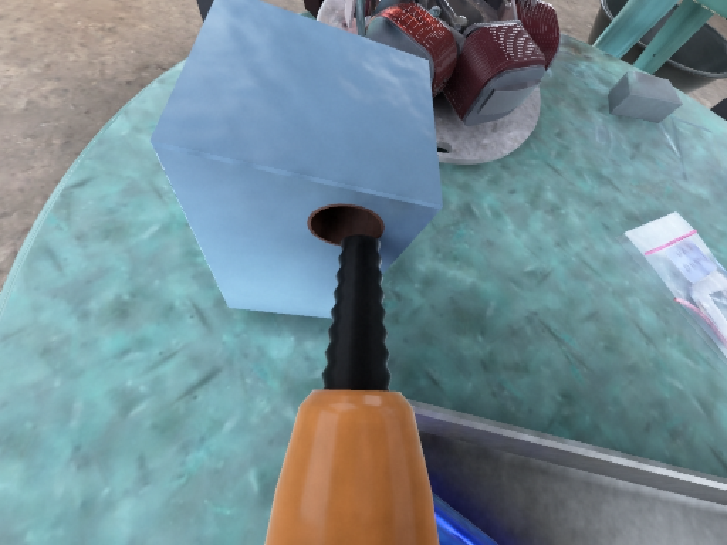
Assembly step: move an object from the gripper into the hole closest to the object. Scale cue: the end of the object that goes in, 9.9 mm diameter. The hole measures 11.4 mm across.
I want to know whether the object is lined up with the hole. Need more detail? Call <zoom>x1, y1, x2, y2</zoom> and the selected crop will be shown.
<zoom>180, 150, 560, 530</zoom>
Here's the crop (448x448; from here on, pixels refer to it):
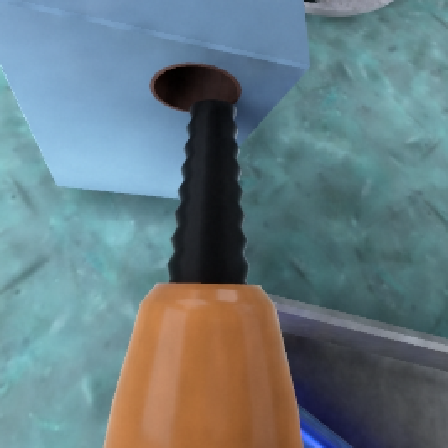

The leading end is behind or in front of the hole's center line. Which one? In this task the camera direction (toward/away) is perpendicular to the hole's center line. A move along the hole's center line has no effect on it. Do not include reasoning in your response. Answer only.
behind

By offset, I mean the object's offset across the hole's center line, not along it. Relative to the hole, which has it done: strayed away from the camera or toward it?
away

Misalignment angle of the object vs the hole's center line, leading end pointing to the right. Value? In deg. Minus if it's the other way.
-0.6
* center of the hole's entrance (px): (195, 91)
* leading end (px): (212, 108)
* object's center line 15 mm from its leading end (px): (209, 212)
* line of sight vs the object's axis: 60.9°
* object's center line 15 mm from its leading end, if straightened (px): (208, 211)
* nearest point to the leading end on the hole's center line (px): (195, 98)
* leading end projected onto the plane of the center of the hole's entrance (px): (213, 101)
